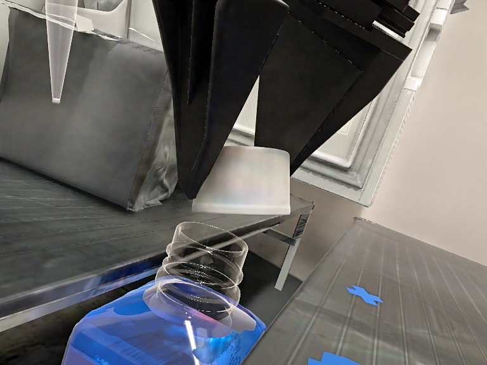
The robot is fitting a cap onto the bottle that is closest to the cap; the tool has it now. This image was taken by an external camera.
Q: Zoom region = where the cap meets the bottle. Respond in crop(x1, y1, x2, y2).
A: crop(120, 120, 330, 330)
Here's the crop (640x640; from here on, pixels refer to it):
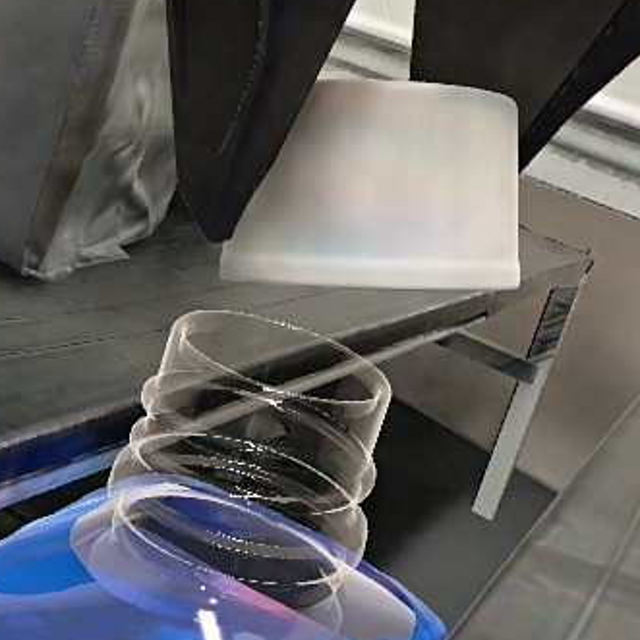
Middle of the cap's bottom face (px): (369, 282)
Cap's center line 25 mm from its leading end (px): (376, 100)
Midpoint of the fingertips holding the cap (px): (315, 218)
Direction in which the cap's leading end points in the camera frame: [-0.04, 1.00, -0.03]
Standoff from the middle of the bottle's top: 15 mm
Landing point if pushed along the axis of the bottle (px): (333, 384)
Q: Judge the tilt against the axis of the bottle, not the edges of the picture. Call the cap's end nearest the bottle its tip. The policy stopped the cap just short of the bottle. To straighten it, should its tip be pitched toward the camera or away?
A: Its tip should be pitched away from the camera.
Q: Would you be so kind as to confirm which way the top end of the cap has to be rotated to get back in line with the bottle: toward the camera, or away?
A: Toward
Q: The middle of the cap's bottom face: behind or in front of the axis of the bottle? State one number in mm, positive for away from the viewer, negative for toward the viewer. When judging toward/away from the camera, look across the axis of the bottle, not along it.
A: -6
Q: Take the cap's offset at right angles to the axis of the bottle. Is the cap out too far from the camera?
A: No
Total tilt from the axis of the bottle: 20°
